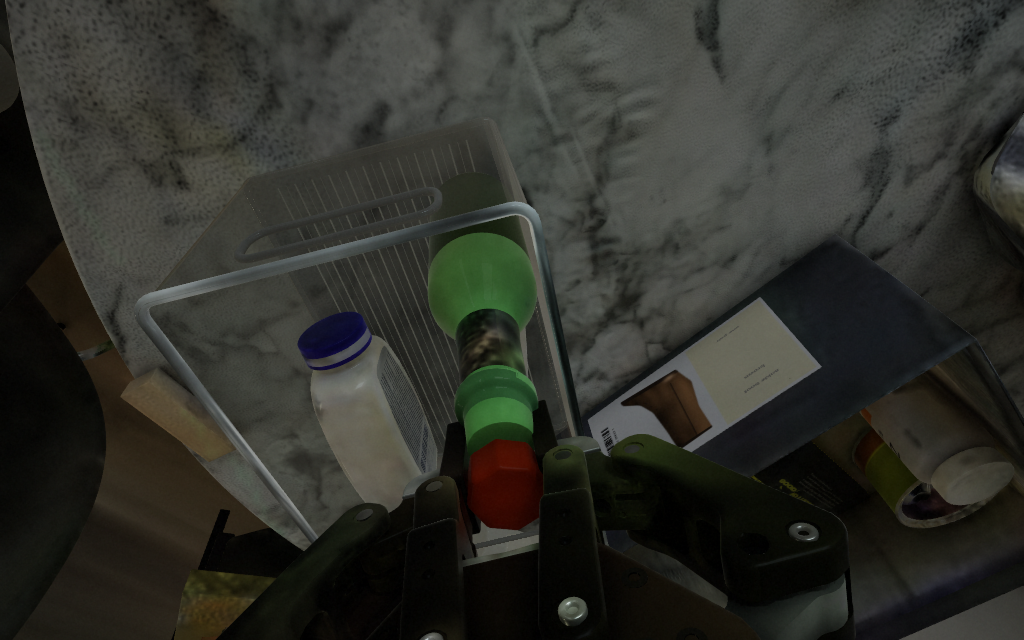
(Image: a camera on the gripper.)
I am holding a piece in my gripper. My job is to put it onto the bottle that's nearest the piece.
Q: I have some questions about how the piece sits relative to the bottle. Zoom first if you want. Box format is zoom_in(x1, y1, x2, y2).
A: zoom_in(420, 370, 590, 540)
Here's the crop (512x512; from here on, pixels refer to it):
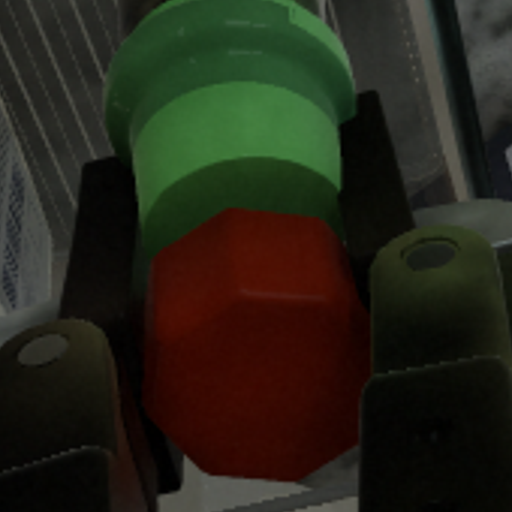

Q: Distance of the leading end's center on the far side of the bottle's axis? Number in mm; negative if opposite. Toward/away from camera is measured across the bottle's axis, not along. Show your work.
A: Leading end at (257, 306), bottle at (246, 231)
Gap along the axis ≈ 6.4 mm
Pushed straight on, it lands at (251, 258)
Its miss has a component of 27.9 px farther from the camera
Scale that way ≈ 6.42 px/mm
Offset = 27.9 / 6.42 = 4.3 mm
Answer: 4.3

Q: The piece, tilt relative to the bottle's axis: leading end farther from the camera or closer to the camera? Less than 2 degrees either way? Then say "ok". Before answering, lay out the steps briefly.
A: If it were straight, the piece would be seen about 51° from end-on
It's seen about 36° from end-on
Its rear end leans 51 - 36 = 15° closer to the camera, so its leading end points farther from the camera
Answer: farther

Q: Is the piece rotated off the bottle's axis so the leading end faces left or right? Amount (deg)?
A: 0 degrees

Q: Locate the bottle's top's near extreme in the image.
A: (237, 157)

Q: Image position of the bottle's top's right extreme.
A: (351, 217)

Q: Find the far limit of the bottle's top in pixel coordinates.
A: (255, 299)

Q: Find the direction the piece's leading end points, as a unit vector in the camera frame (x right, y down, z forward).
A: [-0.08, -0.35, 0.93]

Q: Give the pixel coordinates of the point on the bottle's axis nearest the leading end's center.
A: (252, 279)

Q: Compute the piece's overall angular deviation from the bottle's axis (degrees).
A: 15 degrees
